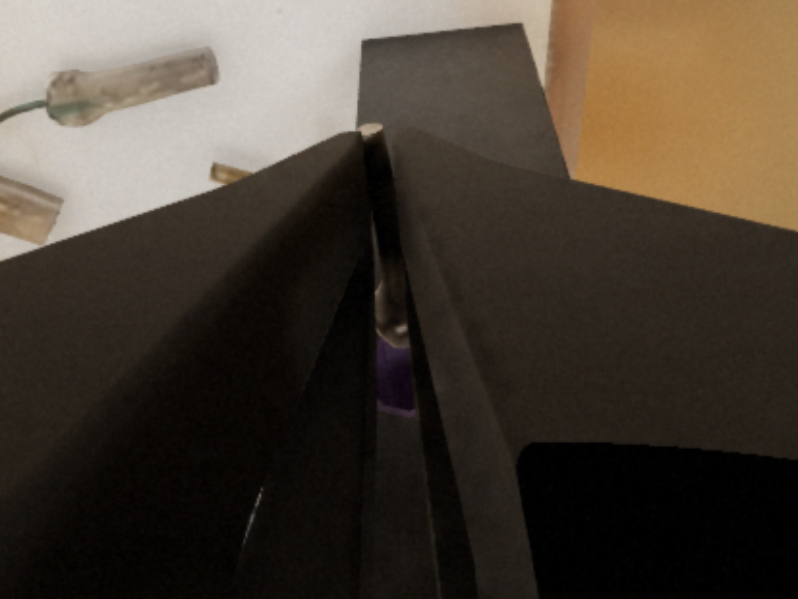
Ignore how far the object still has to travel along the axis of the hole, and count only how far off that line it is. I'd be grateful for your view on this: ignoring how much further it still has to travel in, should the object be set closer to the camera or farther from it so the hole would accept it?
farther
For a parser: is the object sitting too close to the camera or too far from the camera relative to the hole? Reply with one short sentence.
It is too close to the camera.
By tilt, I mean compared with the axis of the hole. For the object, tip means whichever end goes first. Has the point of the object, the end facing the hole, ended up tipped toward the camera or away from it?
Toward the camera
